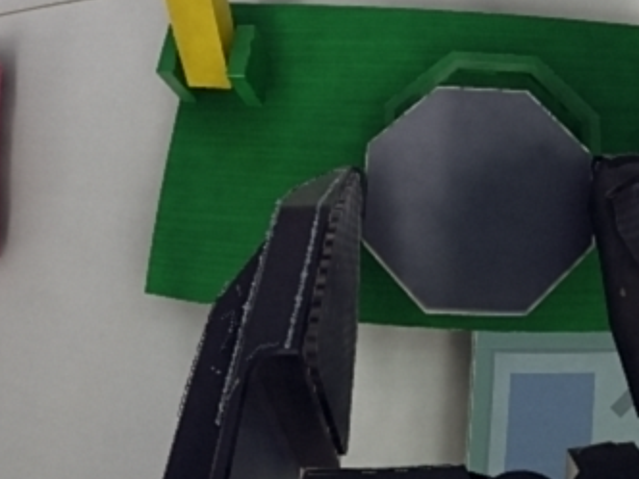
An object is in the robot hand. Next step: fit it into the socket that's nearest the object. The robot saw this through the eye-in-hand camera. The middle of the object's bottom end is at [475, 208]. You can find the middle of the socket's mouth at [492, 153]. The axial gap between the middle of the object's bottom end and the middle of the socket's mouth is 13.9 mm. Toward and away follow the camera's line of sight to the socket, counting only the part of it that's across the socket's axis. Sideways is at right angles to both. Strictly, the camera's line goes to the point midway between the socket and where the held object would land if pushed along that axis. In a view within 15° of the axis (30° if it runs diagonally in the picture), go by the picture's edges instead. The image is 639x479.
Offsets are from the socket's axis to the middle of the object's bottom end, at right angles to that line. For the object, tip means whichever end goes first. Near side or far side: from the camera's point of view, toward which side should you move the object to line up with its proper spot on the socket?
Far side
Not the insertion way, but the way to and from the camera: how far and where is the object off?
17.4 mm too close to the camera
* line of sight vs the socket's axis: 19°
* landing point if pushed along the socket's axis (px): [470, 220]
